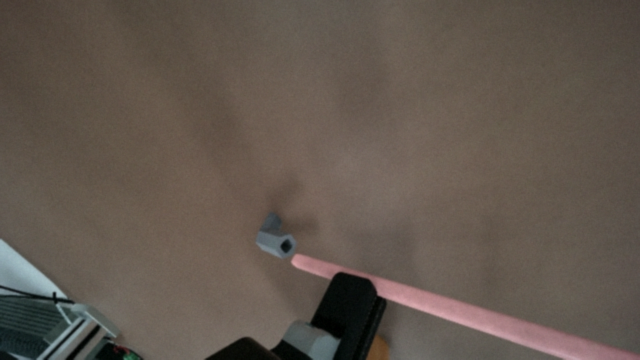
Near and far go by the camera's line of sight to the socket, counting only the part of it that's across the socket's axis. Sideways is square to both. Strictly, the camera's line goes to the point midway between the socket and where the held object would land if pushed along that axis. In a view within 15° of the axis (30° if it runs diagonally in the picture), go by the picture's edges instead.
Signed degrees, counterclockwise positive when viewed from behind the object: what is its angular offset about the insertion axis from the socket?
+10

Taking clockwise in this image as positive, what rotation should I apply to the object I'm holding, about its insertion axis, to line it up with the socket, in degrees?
+10°

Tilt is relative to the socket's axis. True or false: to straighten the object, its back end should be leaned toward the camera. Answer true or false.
true

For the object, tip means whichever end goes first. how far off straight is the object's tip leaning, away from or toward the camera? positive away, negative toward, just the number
-5°

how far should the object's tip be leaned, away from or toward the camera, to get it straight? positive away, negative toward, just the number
+5°

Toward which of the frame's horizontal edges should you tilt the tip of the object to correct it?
Toward the top edge

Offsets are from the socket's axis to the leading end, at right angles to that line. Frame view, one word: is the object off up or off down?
down

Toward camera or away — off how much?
2.0 mm toward the camera.
